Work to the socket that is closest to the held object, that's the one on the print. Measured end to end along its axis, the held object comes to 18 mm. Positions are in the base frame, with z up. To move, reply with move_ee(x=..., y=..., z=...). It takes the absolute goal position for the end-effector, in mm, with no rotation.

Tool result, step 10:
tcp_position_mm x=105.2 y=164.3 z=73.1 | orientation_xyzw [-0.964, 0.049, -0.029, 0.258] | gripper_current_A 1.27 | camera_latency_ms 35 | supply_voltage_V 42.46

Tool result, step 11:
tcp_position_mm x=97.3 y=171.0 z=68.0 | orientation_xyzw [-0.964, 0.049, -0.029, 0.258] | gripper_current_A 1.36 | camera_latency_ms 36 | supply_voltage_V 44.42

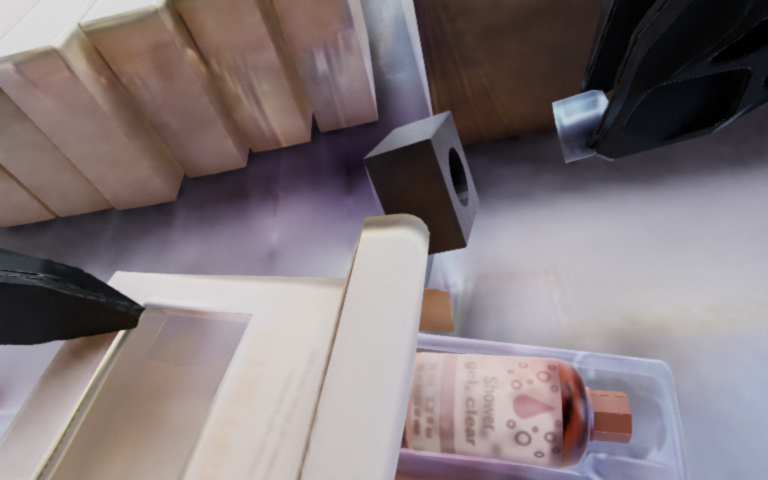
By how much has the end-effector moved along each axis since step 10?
x=-7.9 y=6.7 z=-5.1
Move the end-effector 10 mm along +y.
move_ee(x=97.3, y=181.0, z=68.0)
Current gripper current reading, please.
1.36 A
